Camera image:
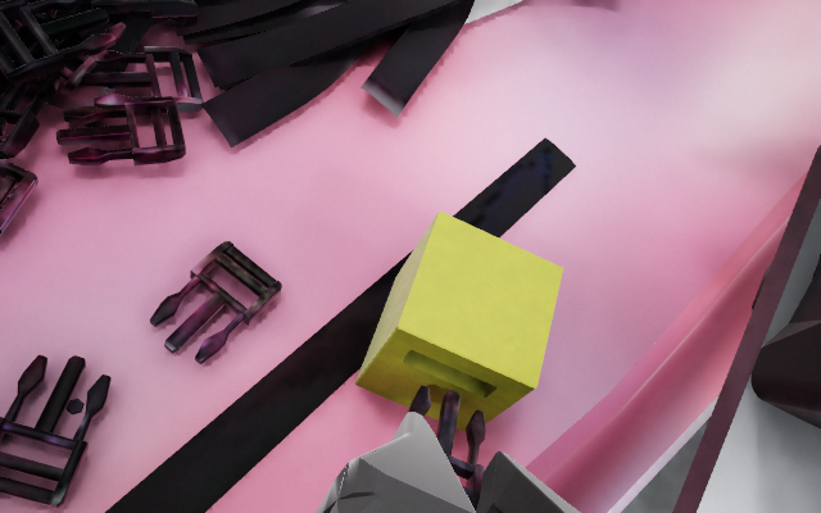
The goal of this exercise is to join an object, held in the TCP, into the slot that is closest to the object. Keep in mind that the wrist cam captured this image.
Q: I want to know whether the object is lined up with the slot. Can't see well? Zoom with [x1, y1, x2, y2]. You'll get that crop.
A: [360, 250, 580, 470]
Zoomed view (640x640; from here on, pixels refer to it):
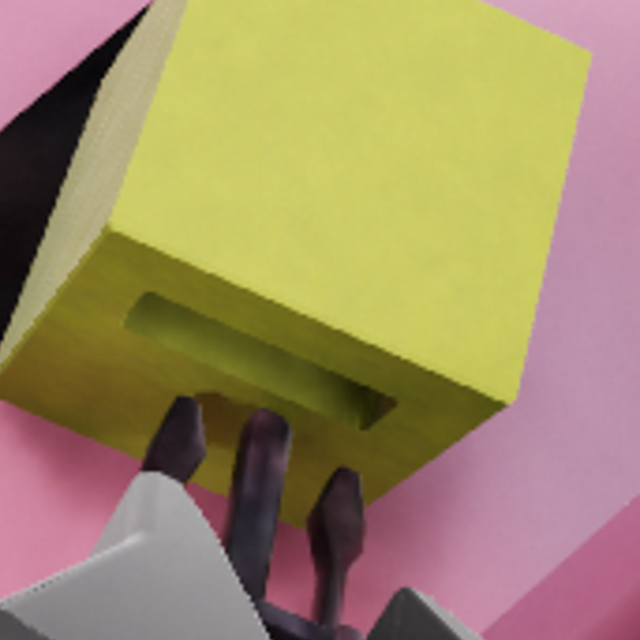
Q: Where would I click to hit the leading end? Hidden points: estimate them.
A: [268, 420]
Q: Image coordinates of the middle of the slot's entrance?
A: [258, 362]
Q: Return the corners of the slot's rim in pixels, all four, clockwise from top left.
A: [146, 289], [402, 401], [363, 432], [117, 324]
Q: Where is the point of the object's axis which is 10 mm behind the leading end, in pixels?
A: [253, 505]
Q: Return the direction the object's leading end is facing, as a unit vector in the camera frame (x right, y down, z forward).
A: [0.18, -0.61, 0.77]
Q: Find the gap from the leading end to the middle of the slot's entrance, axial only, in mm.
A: 1.2
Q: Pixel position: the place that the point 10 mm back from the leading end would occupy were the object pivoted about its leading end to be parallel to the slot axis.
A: [240, 518]
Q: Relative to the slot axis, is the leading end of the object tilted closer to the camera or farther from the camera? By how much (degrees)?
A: 16° farther
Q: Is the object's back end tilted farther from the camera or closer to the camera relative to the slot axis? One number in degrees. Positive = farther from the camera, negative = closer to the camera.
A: -16
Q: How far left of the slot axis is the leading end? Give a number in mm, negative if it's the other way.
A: -2.4
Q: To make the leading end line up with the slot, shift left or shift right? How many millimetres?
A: 2.4 mm left
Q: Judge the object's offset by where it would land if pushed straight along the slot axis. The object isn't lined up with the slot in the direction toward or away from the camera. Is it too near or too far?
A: Too far
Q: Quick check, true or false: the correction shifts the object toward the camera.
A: True
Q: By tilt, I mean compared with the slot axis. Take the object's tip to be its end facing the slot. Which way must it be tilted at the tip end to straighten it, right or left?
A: right
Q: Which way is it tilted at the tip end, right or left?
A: left
